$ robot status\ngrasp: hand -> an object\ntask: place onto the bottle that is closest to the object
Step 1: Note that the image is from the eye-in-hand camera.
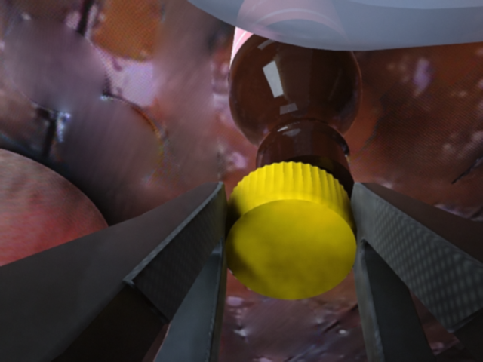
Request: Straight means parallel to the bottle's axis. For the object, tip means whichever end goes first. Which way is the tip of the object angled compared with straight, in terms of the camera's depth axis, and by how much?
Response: Away from the camera, 8°
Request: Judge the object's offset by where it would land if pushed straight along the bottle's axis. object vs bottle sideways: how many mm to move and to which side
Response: 5 mm, right
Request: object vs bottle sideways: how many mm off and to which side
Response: 5 mm, left
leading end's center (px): (287, 216)
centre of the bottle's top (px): (306, 193)
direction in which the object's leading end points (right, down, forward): [0.07, -0.52, 0.85]
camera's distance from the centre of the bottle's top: 11.0 cm
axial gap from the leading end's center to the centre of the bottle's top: 8 mm
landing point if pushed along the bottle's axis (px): (286, 193)
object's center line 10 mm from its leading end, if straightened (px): (290, 246)
